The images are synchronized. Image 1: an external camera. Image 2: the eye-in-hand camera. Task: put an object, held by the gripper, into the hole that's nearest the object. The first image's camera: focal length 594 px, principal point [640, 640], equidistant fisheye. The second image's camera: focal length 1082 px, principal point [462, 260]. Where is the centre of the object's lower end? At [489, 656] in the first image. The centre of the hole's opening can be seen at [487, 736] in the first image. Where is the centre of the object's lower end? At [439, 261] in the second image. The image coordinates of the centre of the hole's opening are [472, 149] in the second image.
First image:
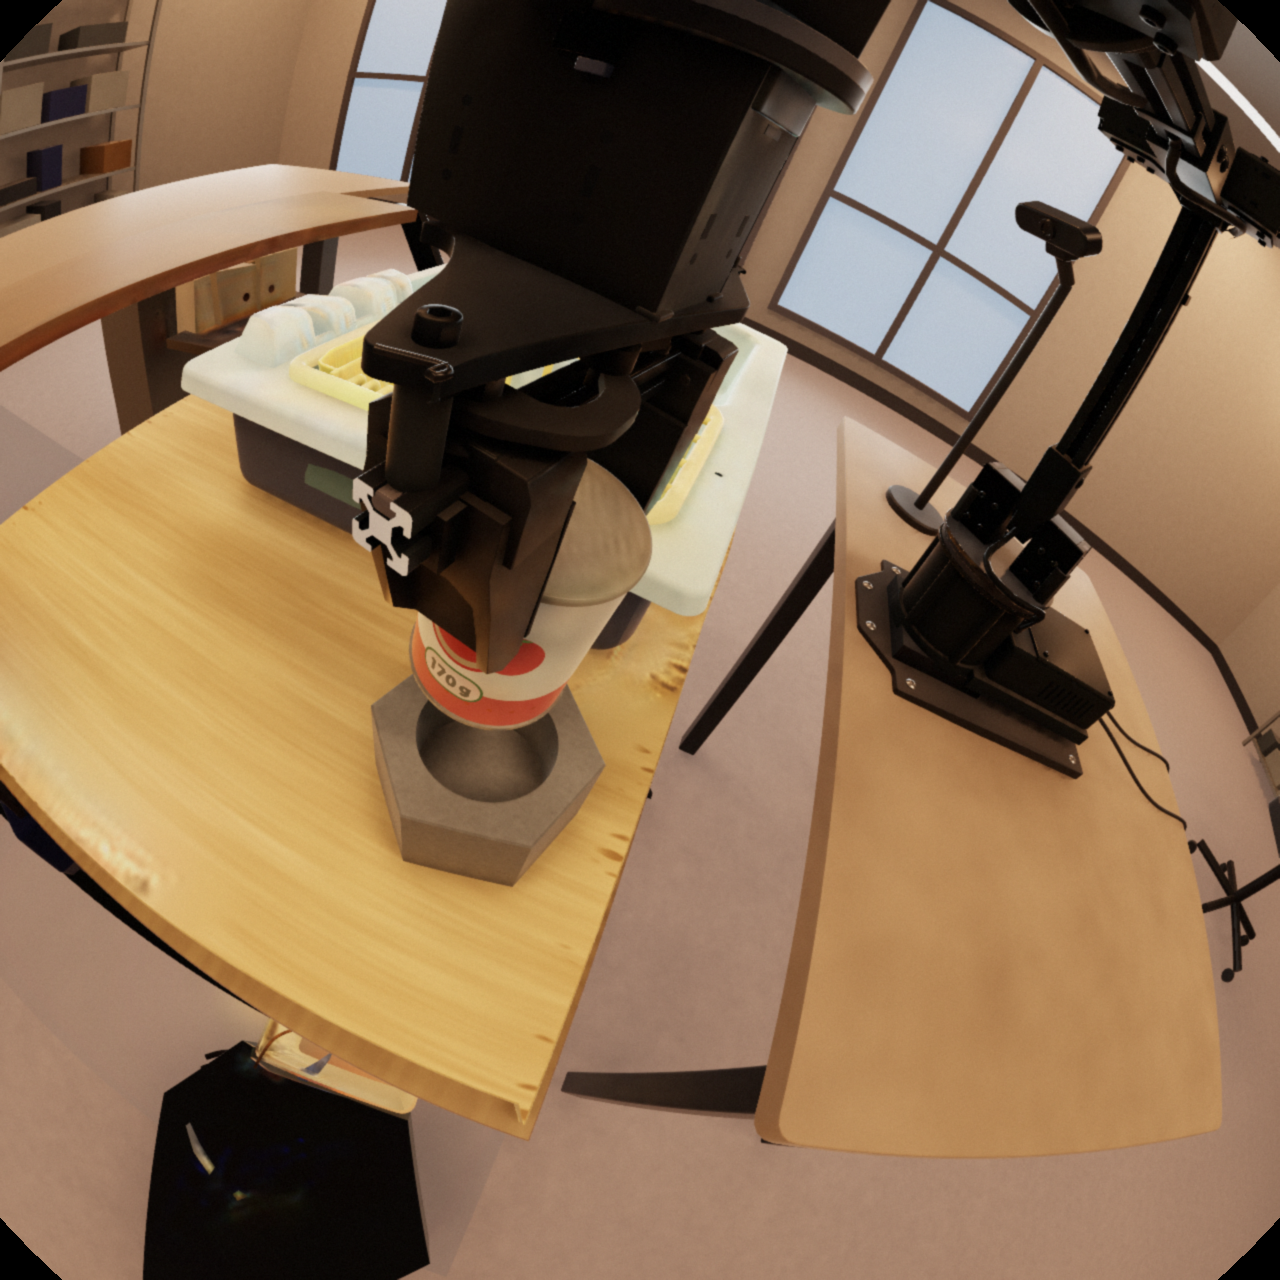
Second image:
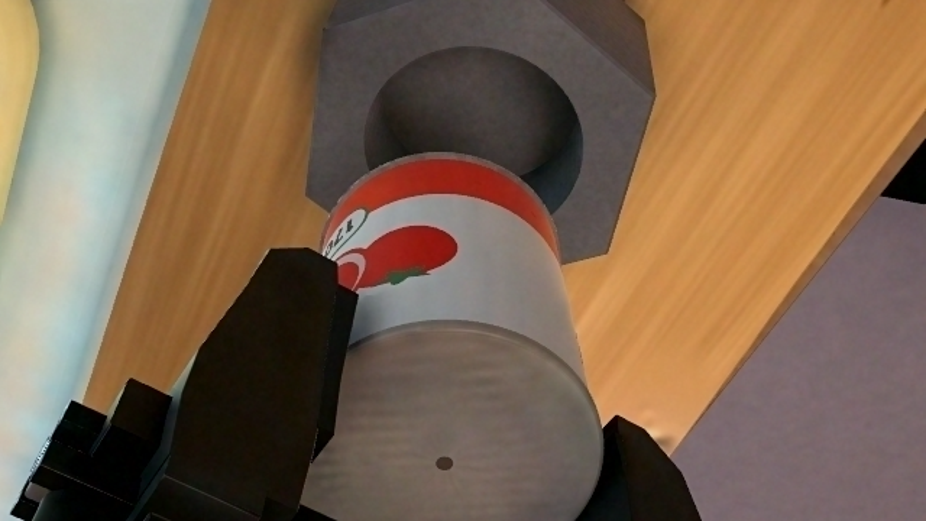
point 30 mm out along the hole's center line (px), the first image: [500, 683]
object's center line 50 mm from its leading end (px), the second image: [444, 425]
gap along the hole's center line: 37.0 mm
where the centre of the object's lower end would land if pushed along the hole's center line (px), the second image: [456, 166]
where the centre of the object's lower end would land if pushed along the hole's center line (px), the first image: [475, 725]

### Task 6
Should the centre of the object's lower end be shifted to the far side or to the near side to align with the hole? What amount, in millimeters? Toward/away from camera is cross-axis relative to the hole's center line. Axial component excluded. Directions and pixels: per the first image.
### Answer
near side, 3.0 mm

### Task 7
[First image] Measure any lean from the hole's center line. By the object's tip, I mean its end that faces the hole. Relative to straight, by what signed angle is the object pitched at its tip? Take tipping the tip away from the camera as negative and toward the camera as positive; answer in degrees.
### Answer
-6°

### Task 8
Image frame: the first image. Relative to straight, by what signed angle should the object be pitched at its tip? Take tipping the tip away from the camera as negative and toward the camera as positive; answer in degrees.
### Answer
+6°

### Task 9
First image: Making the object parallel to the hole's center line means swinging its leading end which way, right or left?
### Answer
right

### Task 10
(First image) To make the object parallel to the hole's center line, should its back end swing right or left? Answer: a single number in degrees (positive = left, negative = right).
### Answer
+6

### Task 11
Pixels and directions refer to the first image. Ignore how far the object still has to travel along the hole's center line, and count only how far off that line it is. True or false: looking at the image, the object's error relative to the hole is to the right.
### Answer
False

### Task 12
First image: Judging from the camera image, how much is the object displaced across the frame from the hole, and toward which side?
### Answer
4.8 mm toward the left

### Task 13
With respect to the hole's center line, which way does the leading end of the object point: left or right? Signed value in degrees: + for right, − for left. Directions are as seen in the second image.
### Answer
-6
